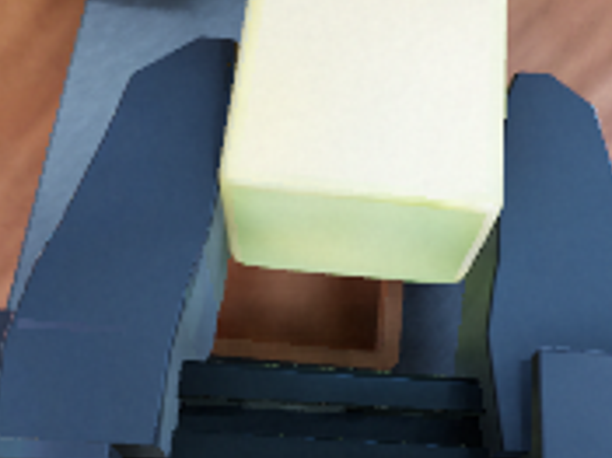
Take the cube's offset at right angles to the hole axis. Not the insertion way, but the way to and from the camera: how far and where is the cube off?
2.7 mm too far from the camera
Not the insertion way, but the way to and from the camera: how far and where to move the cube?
2.7 mm closer to the camera
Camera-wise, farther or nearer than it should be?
Farther
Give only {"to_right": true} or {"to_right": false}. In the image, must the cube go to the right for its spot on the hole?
{"to_right": false}
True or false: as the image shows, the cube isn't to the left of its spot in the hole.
True
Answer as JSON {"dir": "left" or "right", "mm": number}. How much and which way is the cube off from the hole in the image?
{"dir": "right", "mm": 10.4}
